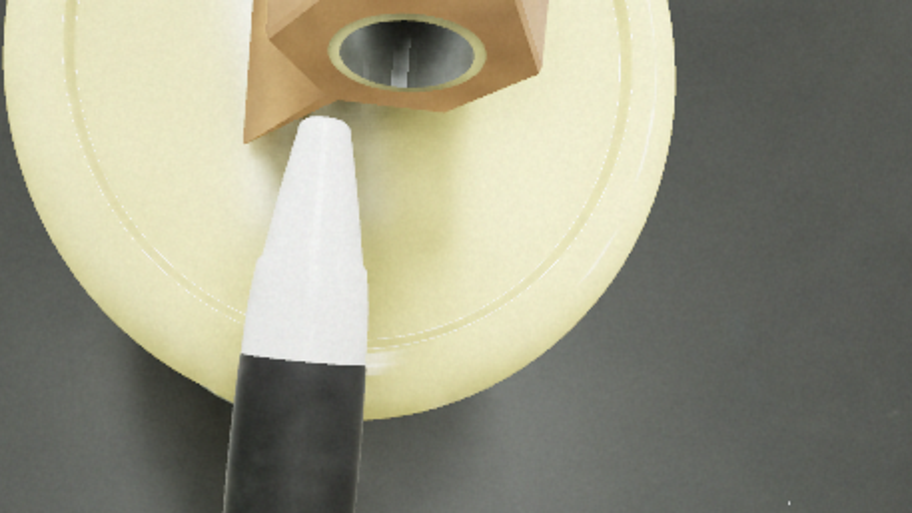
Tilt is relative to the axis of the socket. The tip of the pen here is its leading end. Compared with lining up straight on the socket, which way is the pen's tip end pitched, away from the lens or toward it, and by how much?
Toward the lens, 4°
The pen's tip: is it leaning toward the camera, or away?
toward
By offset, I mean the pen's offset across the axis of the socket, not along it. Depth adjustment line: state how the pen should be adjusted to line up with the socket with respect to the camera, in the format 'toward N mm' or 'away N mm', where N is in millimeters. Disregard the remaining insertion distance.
away 2.7 mm
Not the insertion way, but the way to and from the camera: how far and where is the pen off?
2.7 mm too close to the camera
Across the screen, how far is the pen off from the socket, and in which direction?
6.1 mm to the left
